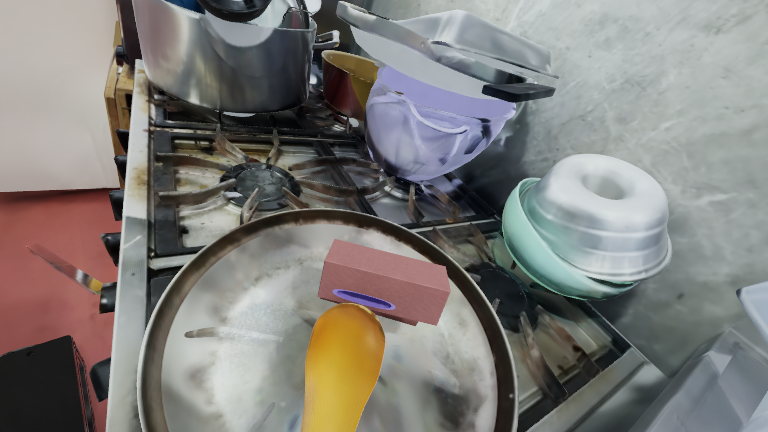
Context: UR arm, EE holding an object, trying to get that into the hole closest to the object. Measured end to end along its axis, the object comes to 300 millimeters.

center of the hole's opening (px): (364, 299)
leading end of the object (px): (357, 305)
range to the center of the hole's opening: 23.9 cm
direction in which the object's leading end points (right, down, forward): [0.06, -0.35, 0.94]
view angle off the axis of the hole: 38°
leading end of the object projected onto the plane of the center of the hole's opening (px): (359, 296)
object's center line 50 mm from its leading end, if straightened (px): (343, 363)
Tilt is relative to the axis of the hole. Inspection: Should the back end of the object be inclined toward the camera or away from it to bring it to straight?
The back end should be inclined 2° away from the camera.
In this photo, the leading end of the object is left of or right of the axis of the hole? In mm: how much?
left, 4.1 mm
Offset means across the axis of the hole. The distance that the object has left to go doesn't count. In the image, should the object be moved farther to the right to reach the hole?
Yes
